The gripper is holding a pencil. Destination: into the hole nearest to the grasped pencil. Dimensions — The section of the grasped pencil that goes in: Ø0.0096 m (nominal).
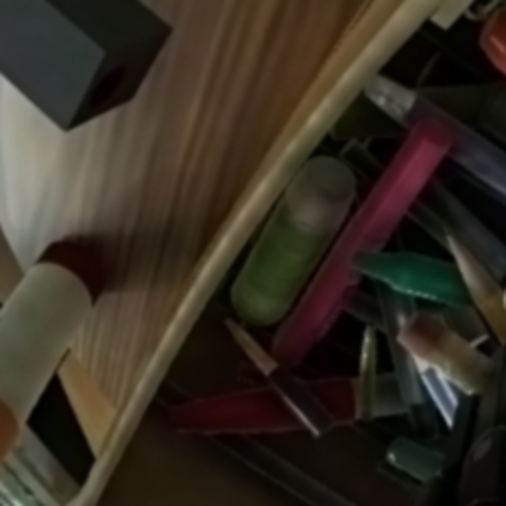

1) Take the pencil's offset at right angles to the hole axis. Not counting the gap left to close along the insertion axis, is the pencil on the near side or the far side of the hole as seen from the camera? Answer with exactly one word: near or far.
far

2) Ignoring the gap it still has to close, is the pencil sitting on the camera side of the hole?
No

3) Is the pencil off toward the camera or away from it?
away

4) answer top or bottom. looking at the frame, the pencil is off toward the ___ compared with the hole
top
